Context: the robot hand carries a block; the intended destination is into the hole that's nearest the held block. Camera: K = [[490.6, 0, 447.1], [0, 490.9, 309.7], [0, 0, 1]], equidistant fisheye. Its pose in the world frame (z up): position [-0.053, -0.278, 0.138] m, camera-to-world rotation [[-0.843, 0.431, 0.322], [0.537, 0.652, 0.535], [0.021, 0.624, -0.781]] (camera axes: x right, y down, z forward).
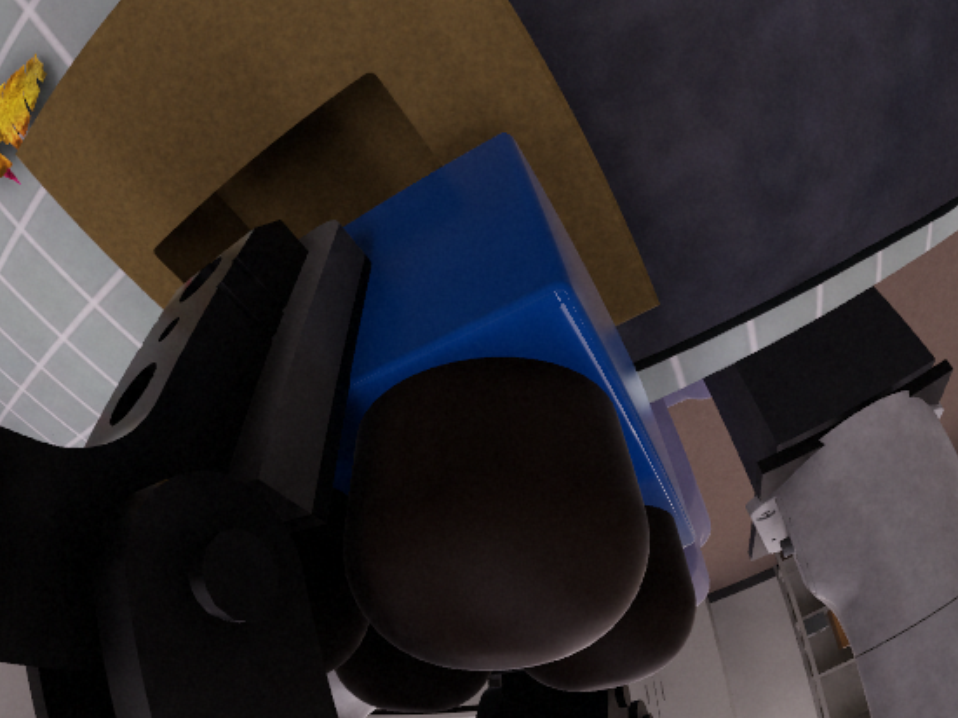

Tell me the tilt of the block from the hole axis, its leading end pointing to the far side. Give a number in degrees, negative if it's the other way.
0.5

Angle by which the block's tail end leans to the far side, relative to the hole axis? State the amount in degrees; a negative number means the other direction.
-0.5

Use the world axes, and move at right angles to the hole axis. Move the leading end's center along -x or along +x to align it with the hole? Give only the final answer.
+x

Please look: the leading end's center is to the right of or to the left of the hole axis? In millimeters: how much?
21.4 mm right

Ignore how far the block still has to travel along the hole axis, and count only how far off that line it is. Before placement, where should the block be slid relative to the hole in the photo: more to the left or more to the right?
It should be slid more to the left.

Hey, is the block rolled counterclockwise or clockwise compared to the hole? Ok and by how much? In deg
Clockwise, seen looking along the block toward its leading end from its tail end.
0.4° clockwise

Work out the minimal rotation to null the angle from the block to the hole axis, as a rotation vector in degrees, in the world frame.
[-1, 0, 0]

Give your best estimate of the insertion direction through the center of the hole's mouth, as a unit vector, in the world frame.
[0.00, 0.00, -1.00]

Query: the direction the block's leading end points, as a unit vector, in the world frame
[0.00, 0.01, -1.00]

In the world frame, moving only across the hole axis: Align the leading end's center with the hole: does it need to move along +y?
no
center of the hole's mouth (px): (341, 281)
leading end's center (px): (441, 352)
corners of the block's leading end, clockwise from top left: (215, 312), (508, 128), (641, 382), (403, 475)
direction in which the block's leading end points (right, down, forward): [-0.01, -0.62, 0.79]
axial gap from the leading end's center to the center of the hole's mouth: 18.1 mm
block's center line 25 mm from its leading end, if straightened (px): (442, 464)
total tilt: 0.8°
